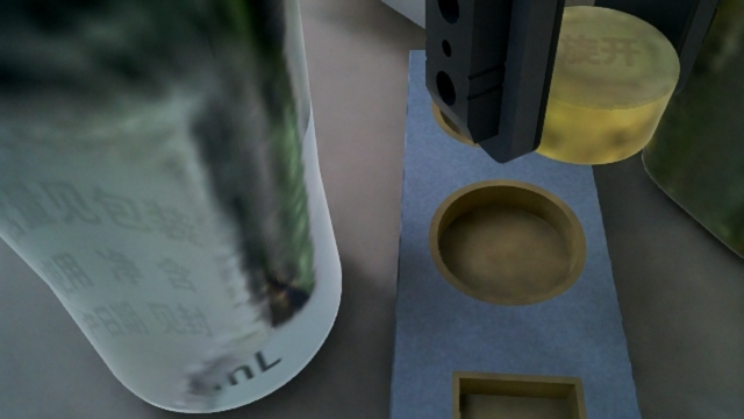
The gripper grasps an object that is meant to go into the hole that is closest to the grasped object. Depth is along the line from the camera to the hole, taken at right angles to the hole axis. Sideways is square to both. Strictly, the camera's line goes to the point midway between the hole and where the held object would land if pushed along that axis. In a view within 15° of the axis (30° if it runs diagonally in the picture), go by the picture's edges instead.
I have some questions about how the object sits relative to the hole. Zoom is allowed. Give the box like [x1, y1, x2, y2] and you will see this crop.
[340, 0, 720, 380]
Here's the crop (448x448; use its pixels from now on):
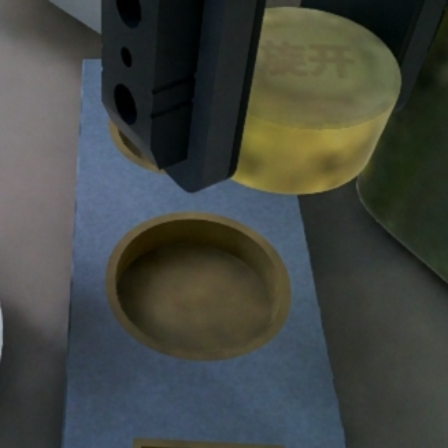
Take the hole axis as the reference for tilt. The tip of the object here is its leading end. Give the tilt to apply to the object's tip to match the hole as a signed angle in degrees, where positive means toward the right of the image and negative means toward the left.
+2.2°
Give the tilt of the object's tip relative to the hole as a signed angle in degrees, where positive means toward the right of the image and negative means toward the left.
-2.2°
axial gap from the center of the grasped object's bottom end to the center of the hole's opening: 35 mm
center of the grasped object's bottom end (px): x=278, y=131
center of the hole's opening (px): x=196, y=281
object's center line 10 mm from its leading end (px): x=294, y=85
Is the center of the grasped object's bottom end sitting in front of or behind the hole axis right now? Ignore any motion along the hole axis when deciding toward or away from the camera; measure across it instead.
behind
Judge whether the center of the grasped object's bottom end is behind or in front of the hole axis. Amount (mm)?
9 mm behind
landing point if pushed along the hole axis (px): x=240, y=257
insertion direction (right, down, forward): [0.04, 0.61, 0.79]
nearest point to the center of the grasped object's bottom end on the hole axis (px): x=224, y=157
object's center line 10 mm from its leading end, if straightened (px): x=292, y=84
